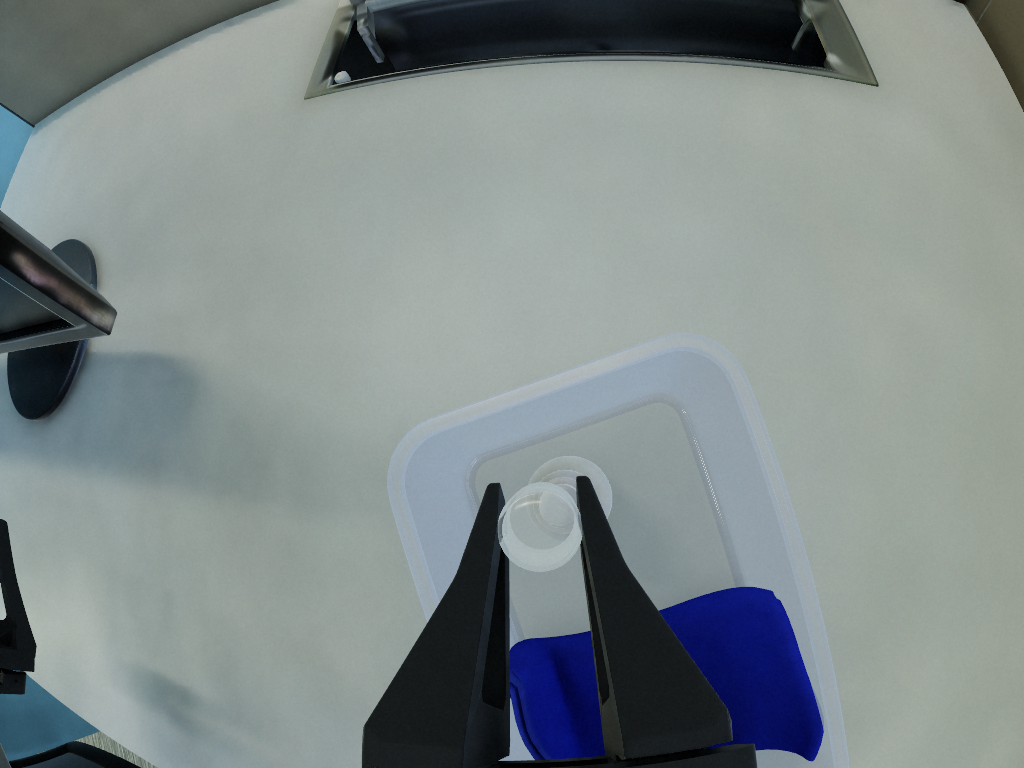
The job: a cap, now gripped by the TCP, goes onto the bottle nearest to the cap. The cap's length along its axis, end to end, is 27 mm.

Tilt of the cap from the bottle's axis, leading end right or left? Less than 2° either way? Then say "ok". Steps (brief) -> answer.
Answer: Leading end at (542, 517)
20 mm back along its center line: (540, 527)
If it were straight, that would be at (533, 523)
The difference has a component of 6.9 px right
At about 3.84 px/mm, that's 6.9 / 3.84 = 1.8 mm
Its tail end leans asin(1.8 / 20) = 5° that way, so its leading end points left
Answer: Left
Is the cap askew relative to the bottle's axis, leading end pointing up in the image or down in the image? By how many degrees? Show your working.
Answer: Leading end at (542, 517)
20 mm back along its center line: (540, 527)
If it were straight, that would be at (533, 523)
The difference has a component of 3.6 px down in the image
At about 3.8 px/mm, that's 3.6 / 3.8 = 0.9 mm
Its tail end leans asin(0.9 / 20) = 3° that way, so its leading end points up in the image
Answer: Up, 3°
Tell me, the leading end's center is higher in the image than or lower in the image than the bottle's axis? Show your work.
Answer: Leading end at (542, 517), bottle at (559, 505)
Gap along the axis ≈ 12.4 mm
Pushed straight on, it lands at (546, 514)
Its miss has a component of 9.6 px down in the image
Scale that way ≈ 3.08 px/mm
Offset = 9.6 / 3.08 = 3.1 mm
Answer: Lower
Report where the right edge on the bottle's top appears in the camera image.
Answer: (581, 505)
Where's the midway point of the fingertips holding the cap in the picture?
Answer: (539, 488)
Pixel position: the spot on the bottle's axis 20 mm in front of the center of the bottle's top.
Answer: (554, 509)
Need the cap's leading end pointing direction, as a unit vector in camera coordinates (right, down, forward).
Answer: [0.08, 0.14, 0.99]
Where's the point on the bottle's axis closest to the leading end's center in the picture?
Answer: (556, 507)
